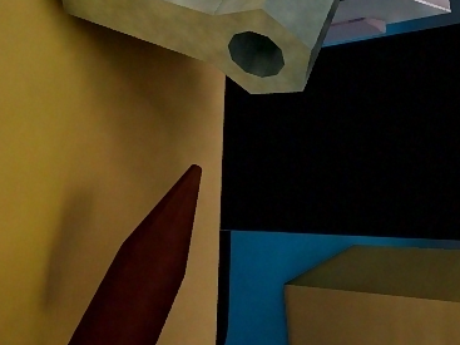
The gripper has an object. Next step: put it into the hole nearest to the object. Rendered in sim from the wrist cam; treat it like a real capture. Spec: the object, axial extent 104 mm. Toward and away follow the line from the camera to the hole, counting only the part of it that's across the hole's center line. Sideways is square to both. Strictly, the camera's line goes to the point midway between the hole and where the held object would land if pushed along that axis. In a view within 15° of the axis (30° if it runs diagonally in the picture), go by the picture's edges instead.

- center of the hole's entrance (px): (255, 55)
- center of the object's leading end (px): (196, 168)
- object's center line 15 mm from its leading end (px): (157, 250)
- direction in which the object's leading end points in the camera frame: [0.27, -0.62, 0.74]
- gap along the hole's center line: 29.5 mm
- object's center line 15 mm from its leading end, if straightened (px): (151, 252)
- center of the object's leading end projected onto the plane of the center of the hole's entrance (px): (258, 50)
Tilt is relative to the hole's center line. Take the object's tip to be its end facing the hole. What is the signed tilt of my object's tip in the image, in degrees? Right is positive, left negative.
-2°
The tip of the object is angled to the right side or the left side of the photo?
It is angled to the left side.
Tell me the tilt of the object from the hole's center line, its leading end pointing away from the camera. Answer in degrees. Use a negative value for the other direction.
5
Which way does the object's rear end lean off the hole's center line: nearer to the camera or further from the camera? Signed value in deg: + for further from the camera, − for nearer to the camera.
-5
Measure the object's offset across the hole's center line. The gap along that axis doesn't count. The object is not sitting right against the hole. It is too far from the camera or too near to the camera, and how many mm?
Too near to the camera, by 1.6 mm.
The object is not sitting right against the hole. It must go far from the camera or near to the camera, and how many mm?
Far from the camera, by 1.6 mm.
